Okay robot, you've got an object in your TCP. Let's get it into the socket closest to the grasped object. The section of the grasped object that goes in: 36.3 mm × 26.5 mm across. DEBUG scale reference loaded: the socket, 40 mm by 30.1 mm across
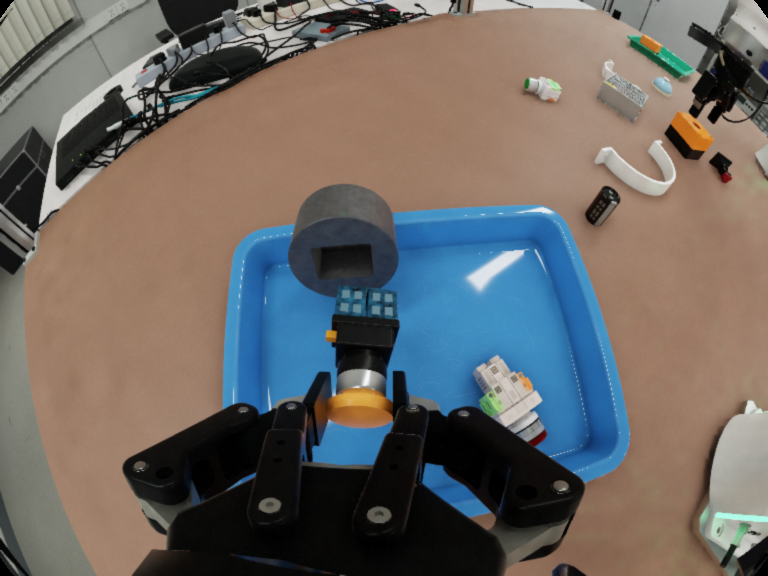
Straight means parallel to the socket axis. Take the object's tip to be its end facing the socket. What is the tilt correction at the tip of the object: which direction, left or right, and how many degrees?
Left, 4°
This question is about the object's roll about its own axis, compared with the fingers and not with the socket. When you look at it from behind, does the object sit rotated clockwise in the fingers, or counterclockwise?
clockwise
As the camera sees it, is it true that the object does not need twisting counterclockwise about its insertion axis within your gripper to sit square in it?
No
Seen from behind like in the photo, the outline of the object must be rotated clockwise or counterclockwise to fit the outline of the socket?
counterclockwise
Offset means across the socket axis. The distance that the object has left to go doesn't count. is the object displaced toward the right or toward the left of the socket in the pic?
toward the right
